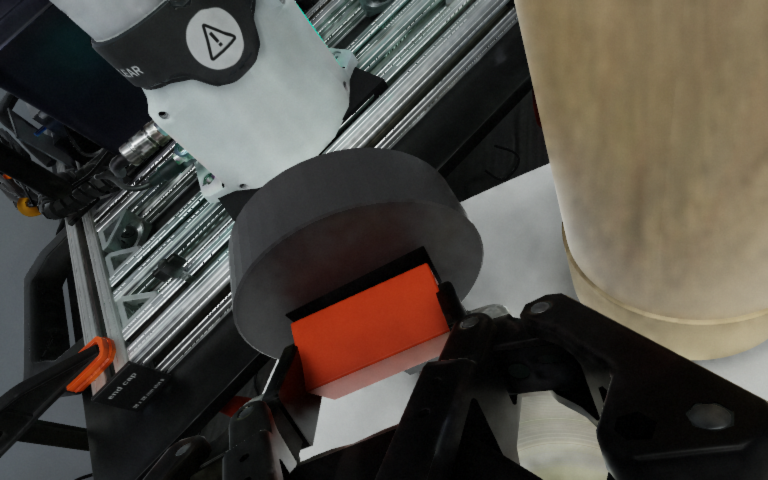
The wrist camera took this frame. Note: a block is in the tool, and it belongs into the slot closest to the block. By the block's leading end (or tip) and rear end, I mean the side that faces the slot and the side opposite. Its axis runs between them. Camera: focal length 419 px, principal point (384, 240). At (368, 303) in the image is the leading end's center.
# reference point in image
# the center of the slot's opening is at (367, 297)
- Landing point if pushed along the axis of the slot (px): (365, 295)
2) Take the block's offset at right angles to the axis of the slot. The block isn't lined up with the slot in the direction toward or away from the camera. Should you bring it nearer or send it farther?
Farther
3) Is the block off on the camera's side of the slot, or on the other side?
the camera's side
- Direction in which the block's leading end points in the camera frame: [-0.31, -0.80, 0.52]
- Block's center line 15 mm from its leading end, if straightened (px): (378, 334)
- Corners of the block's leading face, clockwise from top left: (289, 323), (426, 261), (439, 285), (318, 338)
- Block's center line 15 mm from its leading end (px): (379, 336)
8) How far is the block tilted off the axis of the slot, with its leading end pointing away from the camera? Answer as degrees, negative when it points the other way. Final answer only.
-9.6
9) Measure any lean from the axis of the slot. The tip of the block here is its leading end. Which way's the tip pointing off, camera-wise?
Toward the camera.
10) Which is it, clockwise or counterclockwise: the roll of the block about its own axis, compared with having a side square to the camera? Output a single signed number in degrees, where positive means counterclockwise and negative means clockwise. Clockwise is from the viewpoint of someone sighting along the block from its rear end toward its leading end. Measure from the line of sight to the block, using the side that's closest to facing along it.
+12.7
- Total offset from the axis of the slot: 2 mm
